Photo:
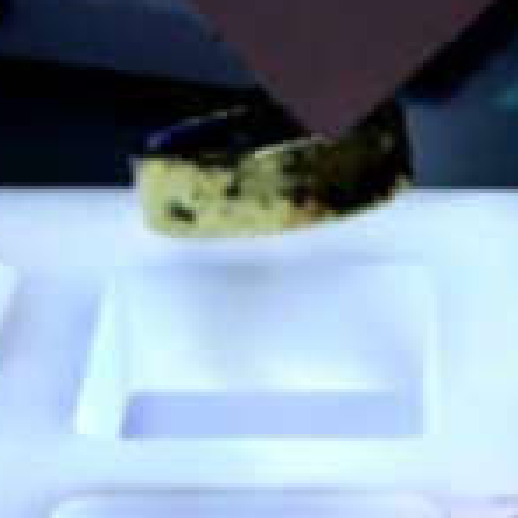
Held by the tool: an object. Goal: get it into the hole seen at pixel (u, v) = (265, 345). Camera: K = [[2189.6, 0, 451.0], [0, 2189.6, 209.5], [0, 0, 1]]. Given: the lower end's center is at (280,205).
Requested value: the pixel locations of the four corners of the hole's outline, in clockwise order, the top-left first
(115,265), (430,266), (436,436), (74,436)
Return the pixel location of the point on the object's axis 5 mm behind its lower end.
(270,148)
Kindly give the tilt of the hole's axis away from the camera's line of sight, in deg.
60 degrees
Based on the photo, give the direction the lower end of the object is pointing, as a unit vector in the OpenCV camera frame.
[0.14, 0.97, 0.21]
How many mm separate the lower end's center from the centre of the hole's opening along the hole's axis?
6 mm
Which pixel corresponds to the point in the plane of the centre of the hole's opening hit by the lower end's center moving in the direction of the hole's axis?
(281,266)
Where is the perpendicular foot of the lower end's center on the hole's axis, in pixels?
(263,282)
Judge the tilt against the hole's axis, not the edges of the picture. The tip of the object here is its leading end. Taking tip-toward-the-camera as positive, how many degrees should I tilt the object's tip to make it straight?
-15 degrees
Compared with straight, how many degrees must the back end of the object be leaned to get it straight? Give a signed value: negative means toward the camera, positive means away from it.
-15°
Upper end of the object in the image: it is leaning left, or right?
left
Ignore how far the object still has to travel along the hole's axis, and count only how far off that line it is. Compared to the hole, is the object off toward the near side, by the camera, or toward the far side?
Toward the far side, 14 mm.
